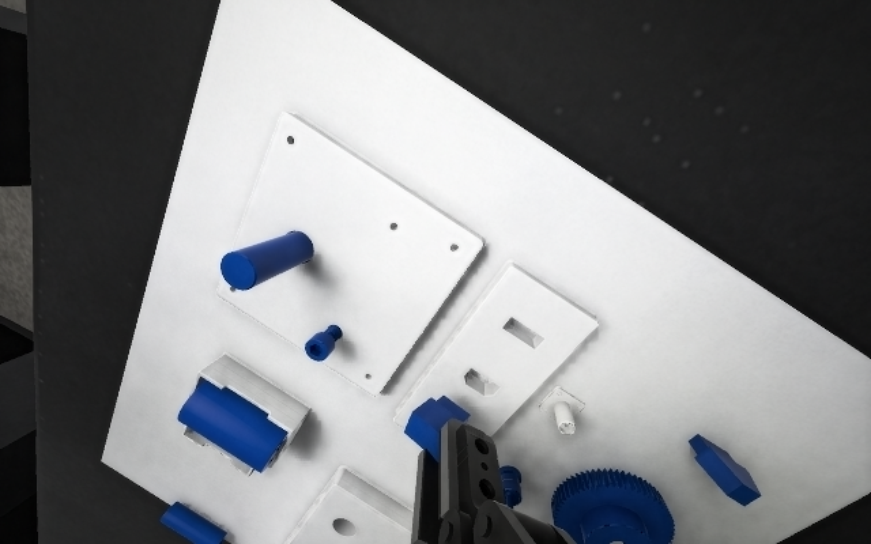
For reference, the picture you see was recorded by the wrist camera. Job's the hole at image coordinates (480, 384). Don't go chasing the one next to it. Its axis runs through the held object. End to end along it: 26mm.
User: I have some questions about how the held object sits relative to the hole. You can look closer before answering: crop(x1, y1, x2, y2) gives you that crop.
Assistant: crop(360, 330, 530, 500)
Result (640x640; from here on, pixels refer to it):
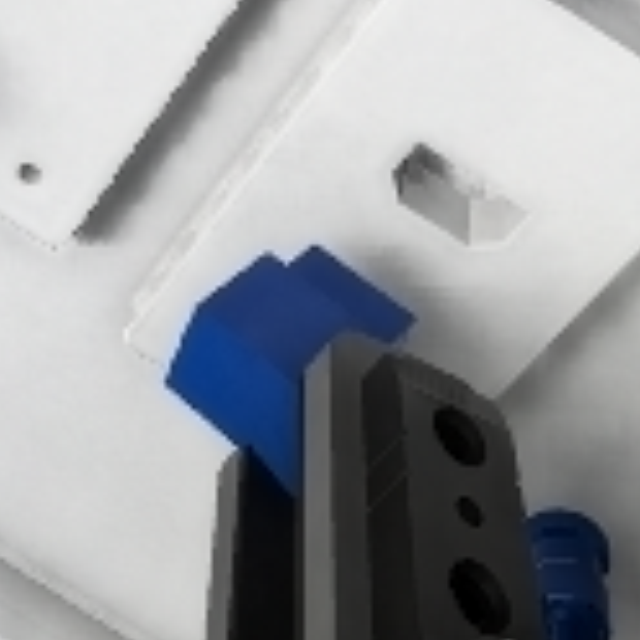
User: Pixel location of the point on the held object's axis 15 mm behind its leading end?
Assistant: [297, 355]
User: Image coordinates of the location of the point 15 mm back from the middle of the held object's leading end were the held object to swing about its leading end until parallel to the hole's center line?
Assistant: [338, 389]
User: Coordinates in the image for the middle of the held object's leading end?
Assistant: [354, 302]
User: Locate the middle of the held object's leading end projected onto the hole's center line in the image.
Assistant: [448, 268]
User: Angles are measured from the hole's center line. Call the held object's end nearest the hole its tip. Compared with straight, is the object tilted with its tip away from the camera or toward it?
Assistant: It's tilted with its tip away from the camera.
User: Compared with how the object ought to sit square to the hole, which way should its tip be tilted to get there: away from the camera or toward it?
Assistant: Toward it
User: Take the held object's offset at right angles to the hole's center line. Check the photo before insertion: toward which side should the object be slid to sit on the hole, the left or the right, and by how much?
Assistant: The right, 12 mm
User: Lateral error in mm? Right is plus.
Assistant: -12 mm
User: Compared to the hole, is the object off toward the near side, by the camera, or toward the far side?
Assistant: Toward the far side, 8 mm.
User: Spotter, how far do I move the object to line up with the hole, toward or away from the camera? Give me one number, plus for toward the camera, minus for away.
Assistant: +8 mm
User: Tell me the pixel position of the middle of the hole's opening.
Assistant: [454, 202]
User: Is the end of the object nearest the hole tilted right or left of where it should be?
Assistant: right
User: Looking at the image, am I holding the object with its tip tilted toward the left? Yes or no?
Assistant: No
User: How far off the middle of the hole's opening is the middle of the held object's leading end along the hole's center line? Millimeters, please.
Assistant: 13 mm
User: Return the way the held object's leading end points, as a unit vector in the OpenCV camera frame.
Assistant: [0.51, -0.06, 0.86]
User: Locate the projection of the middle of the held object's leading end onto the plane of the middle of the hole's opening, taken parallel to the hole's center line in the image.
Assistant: [366, 236]
